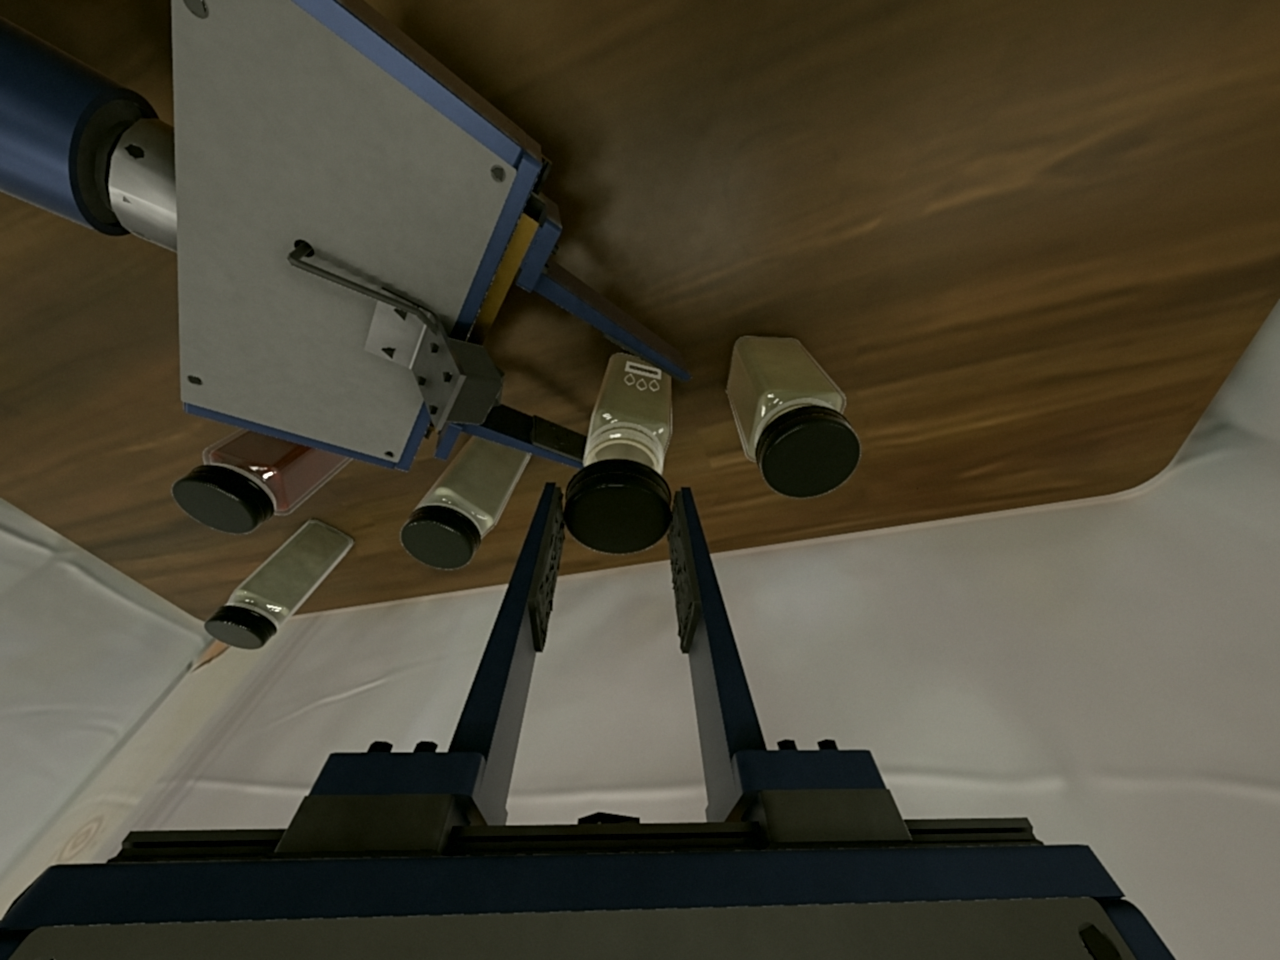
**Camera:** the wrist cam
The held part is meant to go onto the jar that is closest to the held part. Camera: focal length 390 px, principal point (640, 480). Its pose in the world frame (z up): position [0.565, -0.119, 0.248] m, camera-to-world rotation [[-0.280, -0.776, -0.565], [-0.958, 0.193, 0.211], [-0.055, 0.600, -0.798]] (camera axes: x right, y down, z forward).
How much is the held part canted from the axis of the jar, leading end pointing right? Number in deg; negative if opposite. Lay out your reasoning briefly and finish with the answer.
Leading end at (618, 498)
10 mm back along its center line: (617, 517)
If it were straight, that would be at (616, 515)
The difference has a component of 2.0 px right
At about 2.68 px/mm, that's 2.0 / 2.68 = 0.7 mm
Its back end leans asin(0.7 / 10) = 4° that way, so its leading end points left
So: -4
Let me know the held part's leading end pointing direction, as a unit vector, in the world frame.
[0.10, 0.03, -0.99]
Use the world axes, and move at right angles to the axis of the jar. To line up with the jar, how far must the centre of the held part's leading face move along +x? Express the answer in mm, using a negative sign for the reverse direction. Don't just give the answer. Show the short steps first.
Move right ≈ -0.2 mm, along [-0.42, -0.91, 0.00]
Move to the far side ≈ 9.1 mm, along [-0.91, 0.42, 0.00]
x: -0.2 × -0.42 + 9.1 × -0.91 = -8.2 mm
So: -8.2
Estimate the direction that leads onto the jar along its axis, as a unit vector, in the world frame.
[0.00, 0.00, -1.00]
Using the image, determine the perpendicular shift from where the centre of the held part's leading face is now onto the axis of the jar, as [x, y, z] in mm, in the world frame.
[-8.1, 4.0, 0.0]
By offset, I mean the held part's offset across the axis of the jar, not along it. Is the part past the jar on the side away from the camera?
No
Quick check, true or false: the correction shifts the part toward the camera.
False
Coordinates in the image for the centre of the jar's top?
(622, 472)
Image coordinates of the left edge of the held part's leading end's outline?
(565, 493)
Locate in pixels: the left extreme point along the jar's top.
(584, 466)
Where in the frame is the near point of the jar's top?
(627, 439)
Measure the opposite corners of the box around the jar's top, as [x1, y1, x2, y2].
[584, 439, 660, 501]
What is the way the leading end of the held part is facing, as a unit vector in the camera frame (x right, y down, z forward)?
[0.00, -0.67, 0.74]
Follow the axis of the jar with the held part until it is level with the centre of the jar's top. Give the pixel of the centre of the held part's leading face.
(625, 456)
